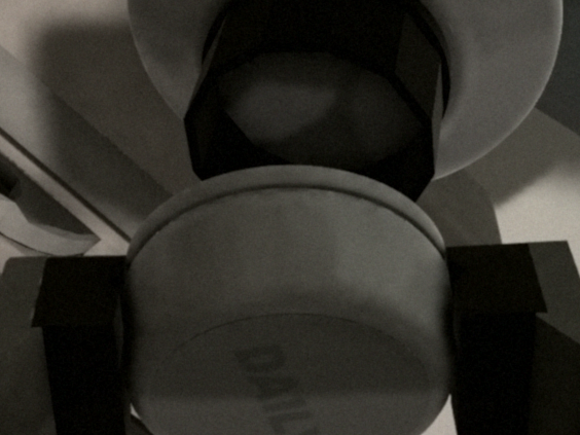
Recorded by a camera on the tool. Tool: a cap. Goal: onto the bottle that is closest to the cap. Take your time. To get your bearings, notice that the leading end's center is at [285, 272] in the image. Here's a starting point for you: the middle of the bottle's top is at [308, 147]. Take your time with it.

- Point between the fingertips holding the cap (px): [286, 288]
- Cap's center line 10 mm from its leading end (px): [287, 337]
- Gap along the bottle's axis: 22 mm
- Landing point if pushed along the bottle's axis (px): [310, 163]
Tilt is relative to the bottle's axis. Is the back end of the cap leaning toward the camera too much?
No
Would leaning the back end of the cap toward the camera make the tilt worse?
No
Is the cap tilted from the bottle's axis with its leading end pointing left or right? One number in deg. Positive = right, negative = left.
-12
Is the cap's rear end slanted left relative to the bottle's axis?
No
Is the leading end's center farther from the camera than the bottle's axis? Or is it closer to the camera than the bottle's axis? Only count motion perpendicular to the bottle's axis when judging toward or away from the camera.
Farther
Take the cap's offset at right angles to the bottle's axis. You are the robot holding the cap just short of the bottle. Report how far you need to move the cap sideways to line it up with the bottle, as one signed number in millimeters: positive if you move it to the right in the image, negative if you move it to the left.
-1 mm
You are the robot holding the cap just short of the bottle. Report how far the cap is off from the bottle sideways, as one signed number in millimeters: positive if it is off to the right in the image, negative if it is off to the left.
+1 mm
